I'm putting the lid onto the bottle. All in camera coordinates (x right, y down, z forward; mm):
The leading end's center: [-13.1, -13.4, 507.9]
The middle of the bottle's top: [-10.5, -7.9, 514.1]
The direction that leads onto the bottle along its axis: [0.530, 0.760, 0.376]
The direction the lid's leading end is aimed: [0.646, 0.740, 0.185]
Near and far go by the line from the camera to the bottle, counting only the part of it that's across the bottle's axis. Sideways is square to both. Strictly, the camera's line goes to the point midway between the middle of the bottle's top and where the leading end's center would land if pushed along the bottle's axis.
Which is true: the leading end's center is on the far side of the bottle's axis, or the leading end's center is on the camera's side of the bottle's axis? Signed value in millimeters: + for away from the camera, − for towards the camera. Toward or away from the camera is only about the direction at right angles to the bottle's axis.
-3.6

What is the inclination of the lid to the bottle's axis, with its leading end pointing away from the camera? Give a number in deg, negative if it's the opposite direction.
-11

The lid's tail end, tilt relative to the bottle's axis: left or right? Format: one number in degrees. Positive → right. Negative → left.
-6

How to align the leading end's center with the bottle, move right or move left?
Left
